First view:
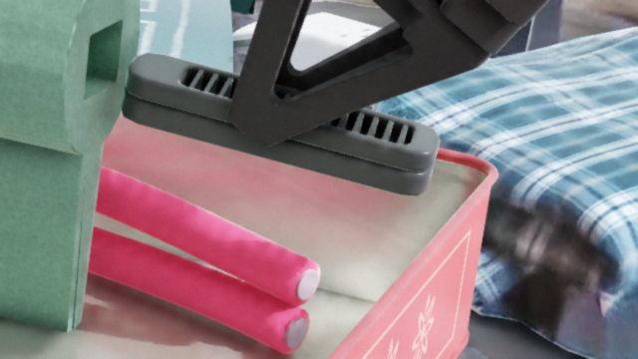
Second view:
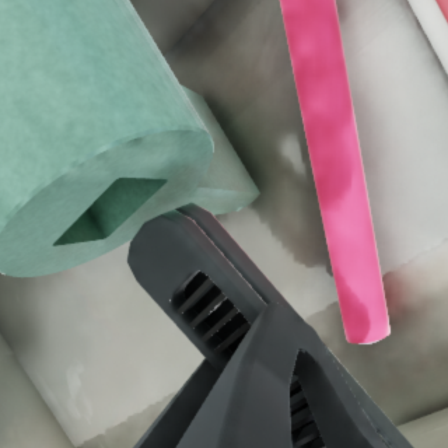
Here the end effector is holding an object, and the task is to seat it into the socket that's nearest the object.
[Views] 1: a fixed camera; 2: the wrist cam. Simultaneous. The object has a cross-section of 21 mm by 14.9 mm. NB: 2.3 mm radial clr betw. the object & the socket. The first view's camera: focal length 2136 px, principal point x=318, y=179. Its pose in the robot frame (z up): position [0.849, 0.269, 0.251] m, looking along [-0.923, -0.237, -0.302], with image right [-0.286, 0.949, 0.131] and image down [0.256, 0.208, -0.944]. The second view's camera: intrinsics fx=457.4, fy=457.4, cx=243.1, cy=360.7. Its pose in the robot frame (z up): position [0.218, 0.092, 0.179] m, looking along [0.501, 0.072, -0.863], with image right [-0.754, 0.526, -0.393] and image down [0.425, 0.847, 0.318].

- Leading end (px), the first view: x=127, y=82
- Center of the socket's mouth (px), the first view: x=103, y=59
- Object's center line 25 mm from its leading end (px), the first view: x=208, y=104
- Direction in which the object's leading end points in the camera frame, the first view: [-0.96, -0.26, 0.08]
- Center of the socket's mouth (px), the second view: x=111, y=212
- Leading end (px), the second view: x=153, y=225
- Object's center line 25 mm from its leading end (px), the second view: x=221, y=302
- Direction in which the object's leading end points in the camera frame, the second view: [-0.66, -0.75, -0.09]
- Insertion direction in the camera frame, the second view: [-0.53, -0.85, -0.07]
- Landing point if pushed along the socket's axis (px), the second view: x=139, y=201
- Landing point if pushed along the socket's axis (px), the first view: x=106, y=78
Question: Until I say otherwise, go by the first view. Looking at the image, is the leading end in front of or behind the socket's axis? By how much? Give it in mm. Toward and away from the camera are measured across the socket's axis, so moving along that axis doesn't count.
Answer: 6 mm behind
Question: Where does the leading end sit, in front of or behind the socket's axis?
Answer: Behind
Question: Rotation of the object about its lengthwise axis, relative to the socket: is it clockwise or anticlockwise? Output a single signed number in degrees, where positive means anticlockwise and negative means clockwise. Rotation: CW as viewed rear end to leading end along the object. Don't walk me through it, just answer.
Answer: +8
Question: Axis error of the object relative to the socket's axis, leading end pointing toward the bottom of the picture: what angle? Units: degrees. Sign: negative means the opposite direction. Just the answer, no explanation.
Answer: -3
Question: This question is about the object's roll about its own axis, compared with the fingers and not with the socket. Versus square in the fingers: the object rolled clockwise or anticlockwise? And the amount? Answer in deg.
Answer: 4 deg anticlockwise
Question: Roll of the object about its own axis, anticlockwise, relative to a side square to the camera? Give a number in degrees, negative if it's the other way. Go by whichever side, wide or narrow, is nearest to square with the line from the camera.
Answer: +26
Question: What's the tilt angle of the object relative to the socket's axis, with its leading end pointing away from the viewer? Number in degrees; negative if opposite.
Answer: -9
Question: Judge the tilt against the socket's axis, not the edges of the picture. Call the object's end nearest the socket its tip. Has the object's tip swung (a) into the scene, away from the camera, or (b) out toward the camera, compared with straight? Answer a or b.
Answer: b
